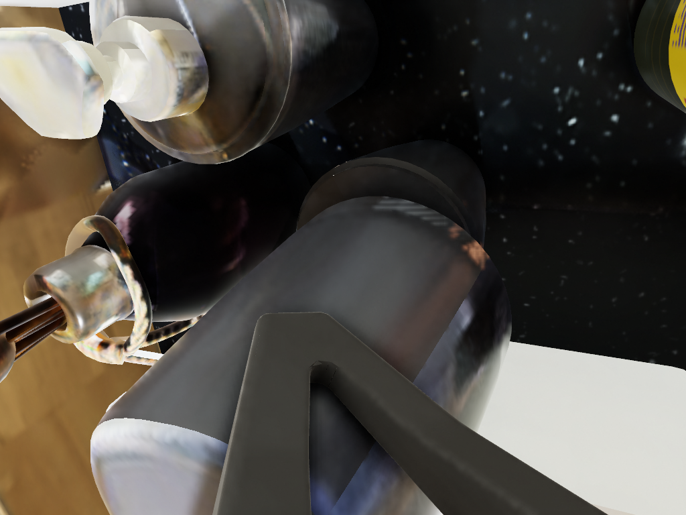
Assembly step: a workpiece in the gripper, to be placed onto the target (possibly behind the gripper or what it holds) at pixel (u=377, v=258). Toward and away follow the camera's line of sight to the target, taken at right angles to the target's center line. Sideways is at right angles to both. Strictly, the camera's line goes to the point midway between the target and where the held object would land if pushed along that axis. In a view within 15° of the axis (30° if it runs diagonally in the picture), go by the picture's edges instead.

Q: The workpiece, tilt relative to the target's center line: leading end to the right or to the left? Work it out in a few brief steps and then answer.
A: Leading end at (387, 309)
50 mm back along its center line: (323, 400)
If it were straight, that would be at (329, 402)
The difference has a component of 6.4 px to the left
At about 3.75 px/mm, that's 6.4 / 3.75 = 1.7 mm
Its back end leans asin(1.7 / 50) = 2° that way, so its leading end points to the right
=> right
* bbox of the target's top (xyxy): [296, 166, 473, 336]
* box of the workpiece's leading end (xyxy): [286, 196, 511, 405]
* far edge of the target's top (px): (338, 317)
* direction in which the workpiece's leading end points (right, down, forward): [0.43, -0.39, 0.82]
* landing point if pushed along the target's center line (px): (406, 278)
